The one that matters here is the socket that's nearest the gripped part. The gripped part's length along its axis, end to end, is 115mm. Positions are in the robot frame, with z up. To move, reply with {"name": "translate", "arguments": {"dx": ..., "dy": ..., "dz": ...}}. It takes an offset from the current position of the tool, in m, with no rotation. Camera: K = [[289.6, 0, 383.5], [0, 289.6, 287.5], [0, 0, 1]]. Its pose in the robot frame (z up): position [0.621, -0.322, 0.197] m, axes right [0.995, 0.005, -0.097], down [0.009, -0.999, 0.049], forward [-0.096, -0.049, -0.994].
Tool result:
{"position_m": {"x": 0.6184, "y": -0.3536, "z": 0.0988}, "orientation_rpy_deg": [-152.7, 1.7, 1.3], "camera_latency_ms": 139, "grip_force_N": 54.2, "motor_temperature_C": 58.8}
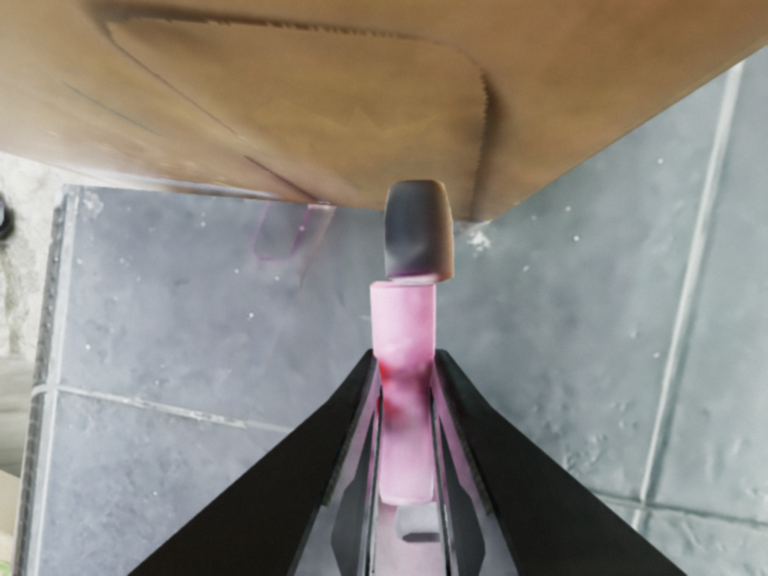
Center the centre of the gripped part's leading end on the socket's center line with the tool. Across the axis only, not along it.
{"name": "translate", "arguments": {"dx": 0.0060, "dy": -0.0029, "dz": 0.0065}}

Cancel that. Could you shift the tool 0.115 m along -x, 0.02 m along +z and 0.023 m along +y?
{"name": "translate", "arguments": {"dx": -0.1150, "dy": 0.0230, "dz": 0.0200}}
